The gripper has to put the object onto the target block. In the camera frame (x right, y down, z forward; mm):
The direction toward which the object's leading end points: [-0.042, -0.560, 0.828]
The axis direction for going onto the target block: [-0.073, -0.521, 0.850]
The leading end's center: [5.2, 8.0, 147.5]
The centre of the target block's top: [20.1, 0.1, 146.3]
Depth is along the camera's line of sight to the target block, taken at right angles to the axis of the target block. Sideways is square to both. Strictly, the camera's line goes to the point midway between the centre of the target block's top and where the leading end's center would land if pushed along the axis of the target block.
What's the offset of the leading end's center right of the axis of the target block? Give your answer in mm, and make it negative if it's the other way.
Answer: -16.5

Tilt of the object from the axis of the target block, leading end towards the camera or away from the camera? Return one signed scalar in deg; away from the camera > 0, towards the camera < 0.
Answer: -2

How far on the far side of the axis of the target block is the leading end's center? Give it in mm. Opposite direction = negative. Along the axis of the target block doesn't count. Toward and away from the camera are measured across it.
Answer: 3.2

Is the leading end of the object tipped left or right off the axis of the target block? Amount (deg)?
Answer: 2° right
